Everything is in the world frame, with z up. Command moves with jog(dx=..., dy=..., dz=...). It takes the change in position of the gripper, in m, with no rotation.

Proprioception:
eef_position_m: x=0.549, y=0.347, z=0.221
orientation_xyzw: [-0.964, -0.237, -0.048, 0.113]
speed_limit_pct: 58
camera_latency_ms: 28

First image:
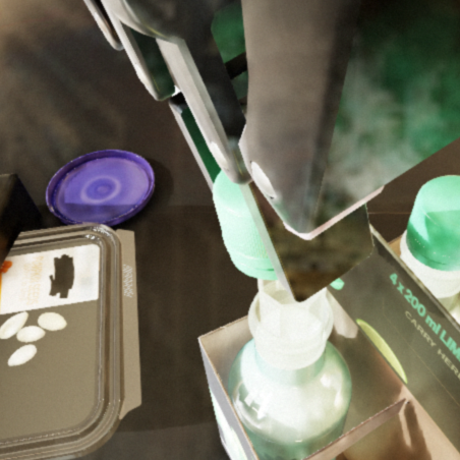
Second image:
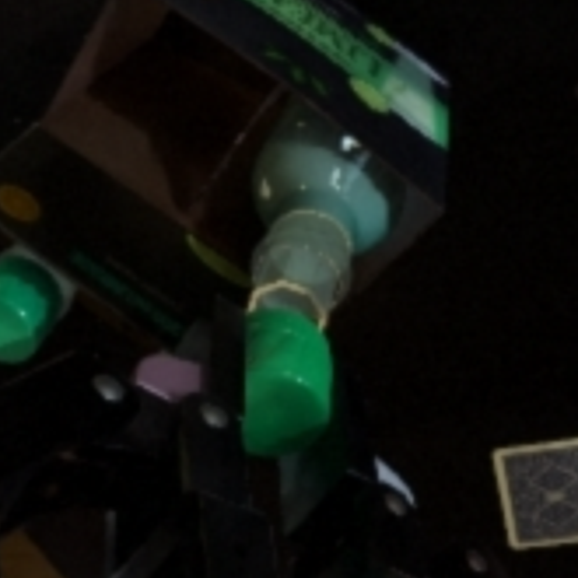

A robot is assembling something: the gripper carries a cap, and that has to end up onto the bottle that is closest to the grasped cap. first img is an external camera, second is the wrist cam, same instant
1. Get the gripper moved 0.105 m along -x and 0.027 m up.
jog(dx=-0.105, dy=0.000, dz=0.027)
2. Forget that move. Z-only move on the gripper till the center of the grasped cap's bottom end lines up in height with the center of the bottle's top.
jog(dx=0.000, dy=0.000, dz=-0.021)
